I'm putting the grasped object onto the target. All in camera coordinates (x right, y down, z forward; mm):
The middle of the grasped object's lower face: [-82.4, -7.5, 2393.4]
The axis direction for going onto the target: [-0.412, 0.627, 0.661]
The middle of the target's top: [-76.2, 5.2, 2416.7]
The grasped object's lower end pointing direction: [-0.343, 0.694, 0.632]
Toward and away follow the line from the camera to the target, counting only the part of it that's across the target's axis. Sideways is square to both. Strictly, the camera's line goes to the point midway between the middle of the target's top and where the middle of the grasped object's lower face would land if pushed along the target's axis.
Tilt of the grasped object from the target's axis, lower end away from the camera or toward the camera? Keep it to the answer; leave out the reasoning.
Toward

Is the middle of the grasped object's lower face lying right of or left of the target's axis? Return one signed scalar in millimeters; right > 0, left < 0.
-12.6

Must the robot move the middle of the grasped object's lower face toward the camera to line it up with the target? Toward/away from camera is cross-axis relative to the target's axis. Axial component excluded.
No

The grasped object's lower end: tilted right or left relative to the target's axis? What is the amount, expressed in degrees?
5° right
